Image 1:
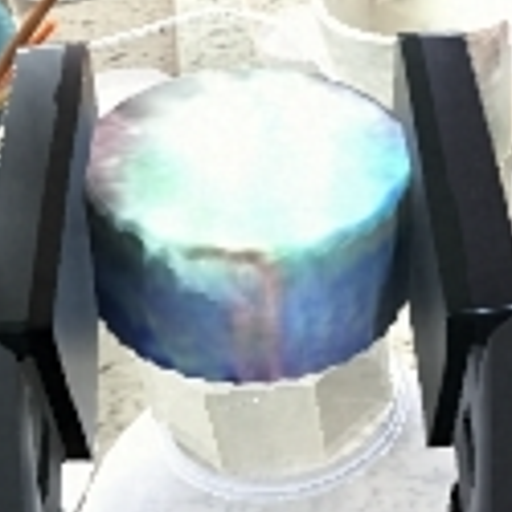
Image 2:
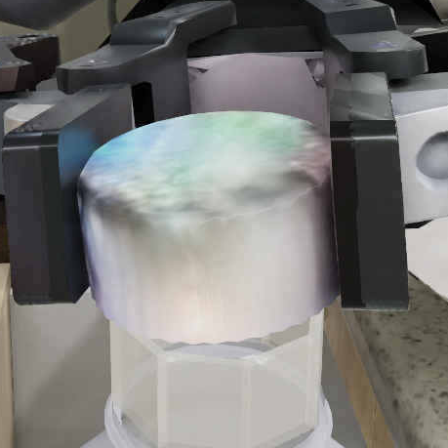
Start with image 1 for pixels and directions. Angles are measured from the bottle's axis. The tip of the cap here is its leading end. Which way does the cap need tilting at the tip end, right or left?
Right
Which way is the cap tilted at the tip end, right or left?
Left
